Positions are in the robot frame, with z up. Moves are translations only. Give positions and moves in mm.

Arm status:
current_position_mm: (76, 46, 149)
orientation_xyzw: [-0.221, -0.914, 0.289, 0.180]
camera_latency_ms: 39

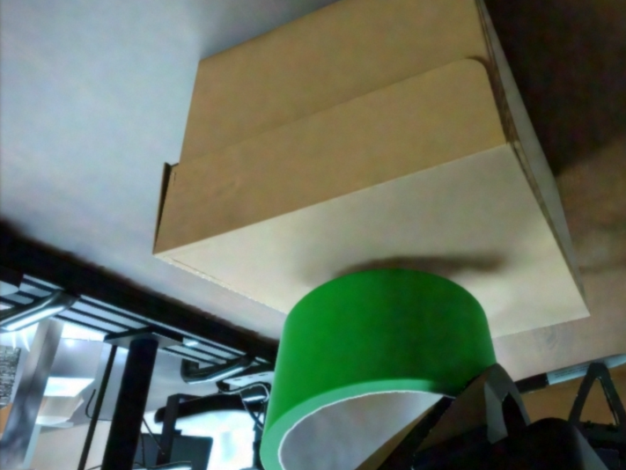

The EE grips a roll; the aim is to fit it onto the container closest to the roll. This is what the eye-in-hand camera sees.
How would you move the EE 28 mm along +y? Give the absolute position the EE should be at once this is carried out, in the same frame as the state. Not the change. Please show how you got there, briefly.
Now at (76, 46, 149)
Move by (0, 28, 0)
x: 76 + 0 = 76
y: 46 + 28 = 74
z: 149 + 0 = 149
=> (76, 74, 149)
